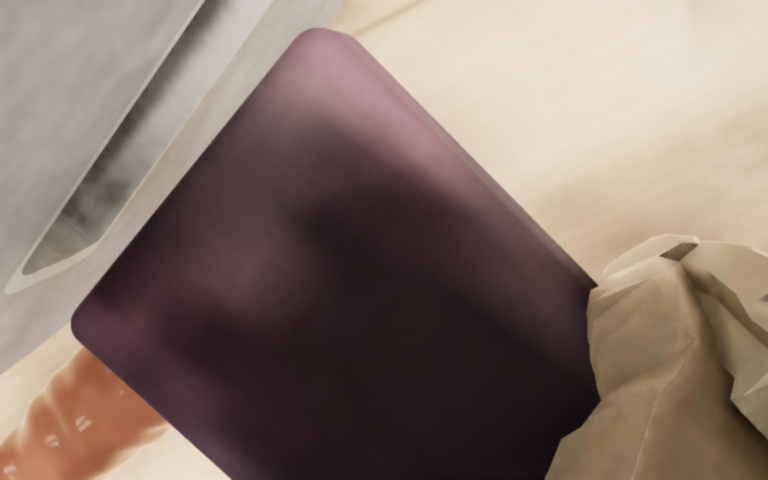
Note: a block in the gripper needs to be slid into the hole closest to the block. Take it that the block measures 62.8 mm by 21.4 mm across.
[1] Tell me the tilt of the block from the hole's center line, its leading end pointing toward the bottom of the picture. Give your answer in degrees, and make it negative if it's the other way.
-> -5

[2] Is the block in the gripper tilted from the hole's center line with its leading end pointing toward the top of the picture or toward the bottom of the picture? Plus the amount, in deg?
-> Up, 5 deg

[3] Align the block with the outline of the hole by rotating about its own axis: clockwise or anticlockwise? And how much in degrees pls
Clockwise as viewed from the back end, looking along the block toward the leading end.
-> Clockwise, 7 deg

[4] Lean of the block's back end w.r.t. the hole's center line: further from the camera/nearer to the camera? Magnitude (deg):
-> Nearer, 1 deg

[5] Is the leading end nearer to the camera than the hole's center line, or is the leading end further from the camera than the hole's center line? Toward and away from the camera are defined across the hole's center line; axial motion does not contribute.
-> Nearer

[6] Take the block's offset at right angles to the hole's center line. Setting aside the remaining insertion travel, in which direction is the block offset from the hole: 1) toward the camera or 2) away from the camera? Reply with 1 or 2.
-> 1
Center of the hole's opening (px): (160, 116)
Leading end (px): (199, 177)
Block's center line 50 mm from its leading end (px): (428, 396)
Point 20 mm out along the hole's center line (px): (260, 196)
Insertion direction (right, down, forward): [-0.77, -0.63, -0.10]
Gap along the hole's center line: 0.0115 m
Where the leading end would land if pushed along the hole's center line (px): (139, 129)
